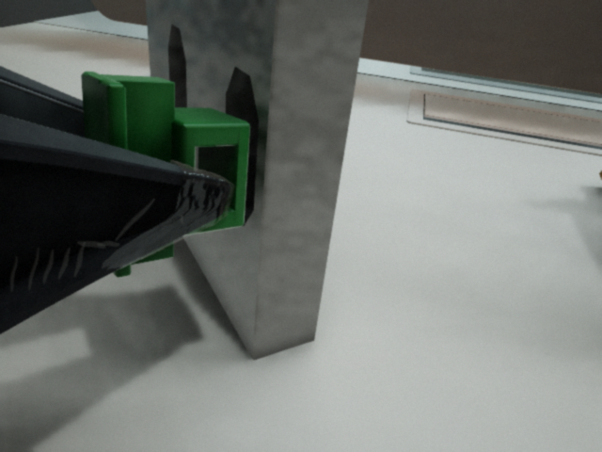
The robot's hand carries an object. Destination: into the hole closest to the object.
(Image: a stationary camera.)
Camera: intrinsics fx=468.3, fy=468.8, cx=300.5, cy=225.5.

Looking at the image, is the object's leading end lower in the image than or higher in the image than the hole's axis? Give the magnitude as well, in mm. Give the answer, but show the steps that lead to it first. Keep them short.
Leading end at [229, 166], hole at [239, 151]
Gap along the axis ≈ 6.3 mm
Pushed straight in, it lands at [250, 163]
Its miss has a component of 13.5 px down in the image
Scale that way ≈ 3.55 px/mm
Offset = 13.5 / 3.55 = 3.8 mm
So: lower, 3.8 mm

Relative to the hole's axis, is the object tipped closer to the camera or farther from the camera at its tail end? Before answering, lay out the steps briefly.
Leading end at [229, 166]
10 mm back along its center line: [194, 168]
If it were straight, that would be at [193, 170]
The difference has a component of 1.5 px closer to the camera
At about 1.04 px/mm, that's 1.5 / 1.04 = 1.4 mm
Its tail end leans asin(1.4 / 10) = 8° that way, so its leading end points farther from the camera
So: closer

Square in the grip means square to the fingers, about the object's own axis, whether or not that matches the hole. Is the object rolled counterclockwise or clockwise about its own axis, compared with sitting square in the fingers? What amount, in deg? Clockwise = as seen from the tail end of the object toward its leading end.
counterclockwise, 8 deg

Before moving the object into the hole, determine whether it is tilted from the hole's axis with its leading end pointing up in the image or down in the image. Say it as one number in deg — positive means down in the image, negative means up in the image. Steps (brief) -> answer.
Leading end at [229, 166]
10 mm back along its center line: [194, 168]
If it were straight, that would be at [193, 170]
The difference has a component of 1.7 px up in the image
At about 3.86 px/mm, that's 1.7 / 3.86 = 0.4 mm
Its tail end leans asin(0.4 / 10) = 2° that way, so its leading end points down in the image
So: 2

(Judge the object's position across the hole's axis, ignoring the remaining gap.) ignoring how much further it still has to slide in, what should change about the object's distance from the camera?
make it farther

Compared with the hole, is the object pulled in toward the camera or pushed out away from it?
Pulled in

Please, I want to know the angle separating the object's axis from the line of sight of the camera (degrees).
62 deg

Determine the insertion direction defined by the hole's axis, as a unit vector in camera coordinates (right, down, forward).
[0.87, -0.17, 0.45]

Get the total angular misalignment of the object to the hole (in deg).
9 deg
